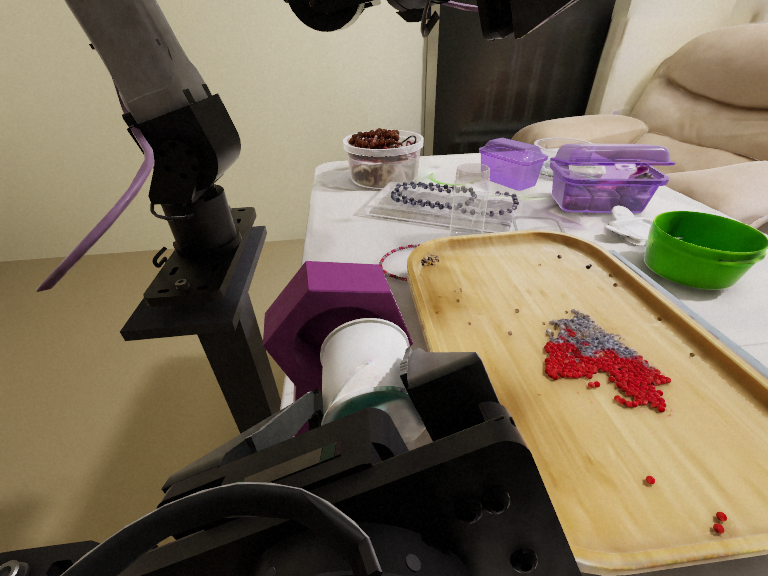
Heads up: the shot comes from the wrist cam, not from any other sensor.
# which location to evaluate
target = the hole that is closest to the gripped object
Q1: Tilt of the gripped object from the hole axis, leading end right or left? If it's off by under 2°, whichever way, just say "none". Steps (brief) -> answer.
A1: Leading end at [365, 351]
30 mm back along its center line: [372, 396]
If it were straight, that would be at [376, 395]
The difference has a component of 4.7 px left
At about 2.09 px/mm, that's 4.7 / 2.09 = 2.2 mm
Its tail end leans asin(2.2 / 30) = 4° that way, so its leading end points right
Answer: right
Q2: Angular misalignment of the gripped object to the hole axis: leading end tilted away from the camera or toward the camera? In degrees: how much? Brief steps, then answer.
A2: Leading end at [365, 351]
30 mm back along its center line: [372, 396]
If it were straight, that would be at [376, 395]
The difference has a component of 0.5 px away from the camera
At about 1.33 px/mm, that's 0.5 / 1.33 = 0.4 mm
Its tail end leans asin(0.4 / 30) = 1° that way, so its leading end points toward the camera
Answer: toward, 1°
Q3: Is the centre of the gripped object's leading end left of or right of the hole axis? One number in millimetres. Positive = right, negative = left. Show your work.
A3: Leading end at [365, 351], hole at [342, 345]
Gap along the axis ≈ 3.2 mm
Pushed straight in, it lands at [364, 347]
Its miss has a component of 20.5 px right
Scale that way ≈ 1.84 px/mm
Offset = 20.5 / 1.84 = 11.1 mm
Answer: +11.1
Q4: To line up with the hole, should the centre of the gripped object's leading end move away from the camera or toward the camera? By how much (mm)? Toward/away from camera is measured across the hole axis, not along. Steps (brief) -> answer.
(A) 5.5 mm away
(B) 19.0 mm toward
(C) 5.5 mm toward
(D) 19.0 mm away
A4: Leading end at [365, 351], hole at [342, 345]
Gap along the axis ≈ 3.2 mm
Pushed straight in, it lands at [364, 347]
Its miss has a component of 7.3 px away from the camera
Scale that way ≈ 1.32 px/mm
Offset = 7.3 / 1.32 = 5.5 mm
Answer: C
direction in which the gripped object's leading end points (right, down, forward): [-0.15, -0.58, 0.80]
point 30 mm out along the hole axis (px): [350, 388]
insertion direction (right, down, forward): [-0.22, -0.56, 0.80]
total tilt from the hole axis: 4°
